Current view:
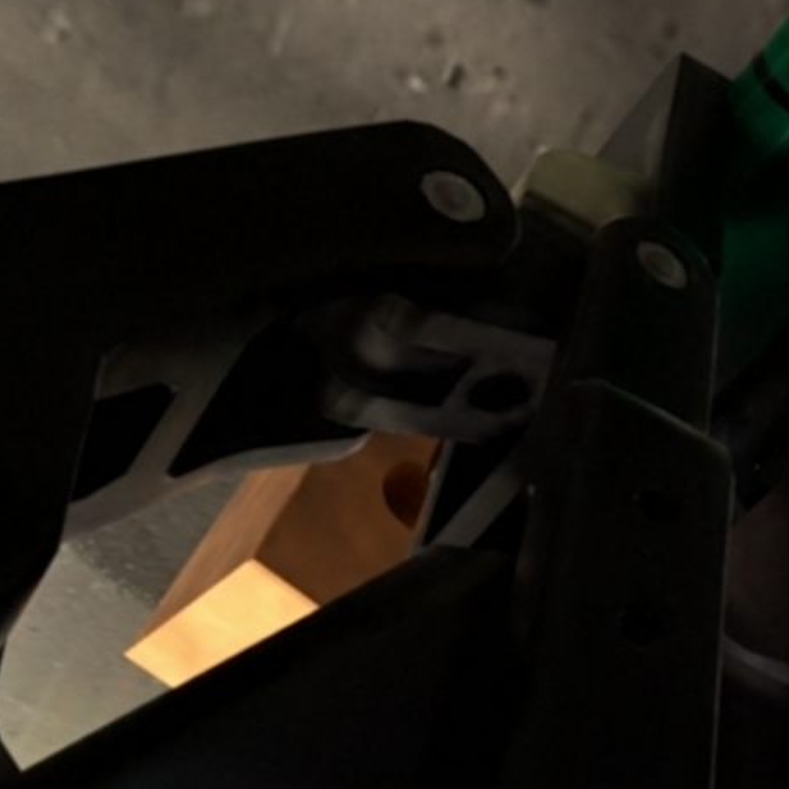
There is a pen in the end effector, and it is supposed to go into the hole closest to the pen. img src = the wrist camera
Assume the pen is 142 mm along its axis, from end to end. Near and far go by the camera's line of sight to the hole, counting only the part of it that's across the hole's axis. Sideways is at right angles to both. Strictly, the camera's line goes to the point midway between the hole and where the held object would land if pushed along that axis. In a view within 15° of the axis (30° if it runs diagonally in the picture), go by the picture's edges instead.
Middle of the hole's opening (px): (414, 495)
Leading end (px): (434, 477)
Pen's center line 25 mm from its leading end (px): (515, 388)
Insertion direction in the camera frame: [-0.66, 0.49, 0.57]
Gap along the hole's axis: 2.5 mm
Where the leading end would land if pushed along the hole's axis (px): (424, 484)
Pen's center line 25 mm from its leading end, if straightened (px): (535, 406)
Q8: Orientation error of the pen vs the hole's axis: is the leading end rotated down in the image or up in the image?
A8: Down
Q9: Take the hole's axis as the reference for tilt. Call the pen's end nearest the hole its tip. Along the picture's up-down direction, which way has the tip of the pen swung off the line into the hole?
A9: Downward
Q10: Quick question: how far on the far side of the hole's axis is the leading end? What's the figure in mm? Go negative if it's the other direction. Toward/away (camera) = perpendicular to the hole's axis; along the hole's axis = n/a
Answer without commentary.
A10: 2.9
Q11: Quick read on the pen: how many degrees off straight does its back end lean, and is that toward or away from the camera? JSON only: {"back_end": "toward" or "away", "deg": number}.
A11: {"back_end": "toward", "deg": 2}
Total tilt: 8 deg
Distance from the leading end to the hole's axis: 2.9 mm
